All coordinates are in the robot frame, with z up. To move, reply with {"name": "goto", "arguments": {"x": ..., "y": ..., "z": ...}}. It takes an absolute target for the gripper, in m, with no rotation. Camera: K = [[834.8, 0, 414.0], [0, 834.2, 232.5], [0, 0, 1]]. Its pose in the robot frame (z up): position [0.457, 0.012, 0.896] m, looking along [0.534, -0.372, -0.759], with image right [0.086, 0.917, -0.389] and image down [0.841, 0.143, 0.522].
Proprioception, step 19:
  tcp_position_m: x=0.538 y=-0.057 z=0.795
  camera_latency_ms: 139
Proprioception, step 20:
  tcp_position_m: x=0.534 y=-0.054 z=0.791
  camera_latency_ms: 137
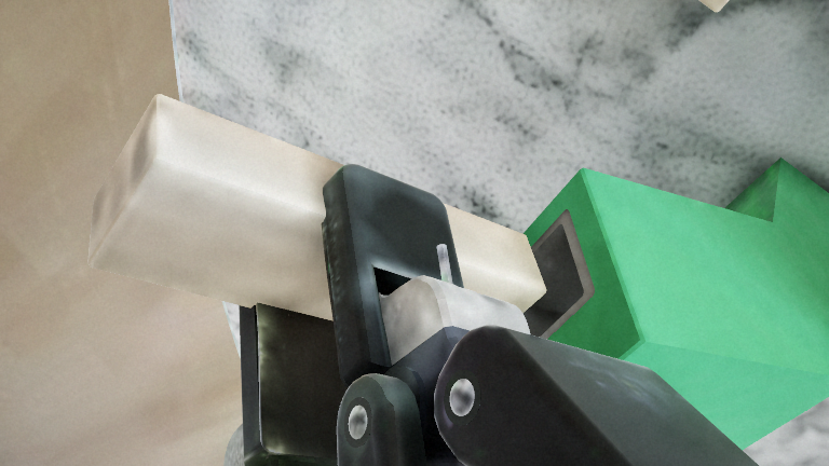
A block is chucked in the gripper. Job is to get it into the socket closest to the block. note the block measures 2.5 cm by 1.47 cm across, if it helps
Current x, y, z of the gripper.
x=0.534 y=-0.054 z=0.791
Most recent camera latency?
137 ms
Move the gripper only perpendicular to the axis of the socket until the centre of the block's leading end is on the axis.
{"name": "goto", "arguments": {"x": 0.532, "y": -0.054, "z": 0.790}}
